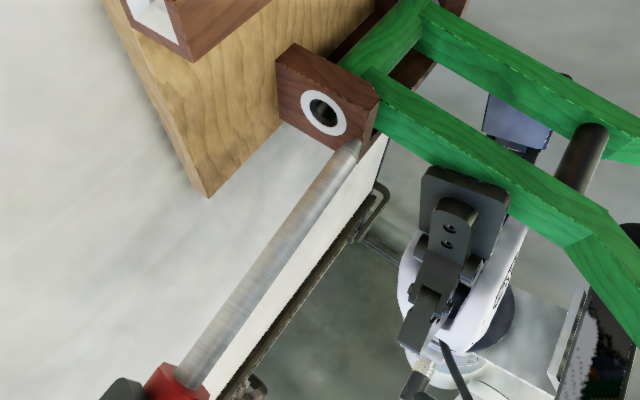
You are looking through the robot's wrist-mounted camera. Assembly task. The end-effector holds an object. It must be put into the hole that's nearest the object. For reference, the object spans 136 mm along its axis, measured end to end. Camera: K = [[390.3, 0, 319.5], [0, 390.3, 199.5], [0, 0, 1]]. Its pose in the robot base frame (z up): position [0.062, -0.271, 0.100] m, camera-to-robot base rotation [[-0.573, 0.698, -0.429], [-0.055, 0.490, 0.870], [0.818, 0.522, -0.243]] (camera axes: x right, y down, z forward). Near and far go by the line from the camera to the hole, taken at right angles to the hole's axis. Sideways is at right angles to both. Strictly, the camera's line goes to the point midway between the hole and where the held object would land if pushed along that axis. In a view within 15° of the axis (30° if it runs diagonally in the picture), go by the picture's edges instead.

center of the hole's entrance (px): (323, 113)
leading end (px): (358, 140)
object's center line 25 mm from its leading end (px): (319, 194)
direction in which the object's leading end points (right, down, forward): [0.56, -0.79, 0.24]
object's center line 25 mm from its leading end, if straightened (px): (317, 188)
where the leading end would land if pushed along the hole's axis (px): (362, 135)
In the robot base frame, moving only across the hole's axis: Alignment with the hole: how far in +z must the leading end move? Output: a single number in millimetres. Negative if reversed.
-17
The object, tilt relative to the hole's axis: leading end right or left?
left
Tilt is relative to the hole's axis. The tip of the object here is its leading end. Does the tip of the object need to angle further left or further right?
Further right
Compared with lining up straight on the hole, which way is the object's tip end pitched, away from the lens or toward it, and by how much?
Toward the lens, 9°
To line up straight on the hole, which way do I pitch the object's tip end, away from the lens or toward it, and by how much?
Away from the lens, 9°
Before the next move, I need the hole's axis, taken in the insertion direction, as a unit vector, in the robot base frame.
[-1.00, -0.03, 0.01]
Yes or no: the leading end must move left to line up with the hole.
yes
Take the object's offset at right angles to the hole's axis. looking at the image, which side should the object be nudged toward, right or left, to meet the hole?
left
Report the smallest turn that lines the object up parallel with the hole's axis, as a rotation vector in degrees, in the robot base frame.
[0, 1, -10]
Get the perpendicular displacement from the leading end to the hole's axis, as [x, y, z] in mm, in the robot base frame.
[-0.2, 0.3, -17.5]
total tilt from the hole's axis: 10°
